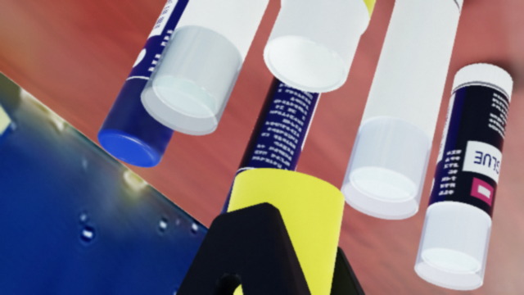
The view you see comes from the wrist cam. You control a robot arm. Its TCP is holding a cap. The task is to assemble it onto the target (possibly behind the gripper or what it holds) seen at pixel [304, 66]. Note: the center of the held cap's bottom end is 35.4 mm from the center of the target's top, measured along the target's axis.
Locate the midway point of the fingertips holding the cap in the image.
[281, 229]
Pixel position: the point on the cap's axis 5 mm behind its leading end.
[285, 211]
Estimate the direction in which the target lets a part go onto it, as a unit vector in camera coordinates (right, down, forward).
[0.31, -0.83, 0.46]
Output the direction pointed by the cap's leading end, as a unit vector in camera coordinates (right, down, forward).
[0.20, -0.90, 0.38]
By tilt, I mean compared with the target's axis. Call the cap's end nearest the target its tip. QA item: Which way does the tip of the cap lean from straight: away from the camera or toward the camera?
The tip leans 5.1° toward the camera.
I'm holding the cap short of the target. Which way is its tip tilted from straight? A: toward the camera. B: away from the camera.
A
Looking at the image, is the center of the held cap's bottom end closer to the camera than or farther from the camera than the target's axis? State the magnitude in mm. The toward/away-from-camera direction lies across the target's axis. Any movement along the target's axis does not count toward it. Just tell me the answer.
2.7 mm closer
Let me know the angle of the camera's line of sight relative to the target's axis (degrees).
54.2
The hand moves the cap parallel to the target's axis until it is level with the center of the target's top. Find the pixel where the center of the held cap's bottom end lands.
[329, 68]
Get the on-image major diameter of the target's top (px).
87
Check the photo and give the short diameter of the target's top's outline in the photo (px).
51
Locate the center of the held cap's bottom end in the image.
[289, 190]
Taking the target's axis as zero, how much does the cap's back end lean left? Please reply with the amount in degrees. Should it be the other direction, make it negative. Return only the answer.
-7.0
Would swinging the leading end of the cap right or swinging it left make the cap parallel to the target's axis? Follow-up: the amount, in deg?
7.0° right
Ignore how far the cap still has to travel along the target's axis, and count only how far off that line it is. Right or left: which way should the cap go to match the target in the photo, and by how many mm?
Left, 6.3 mm
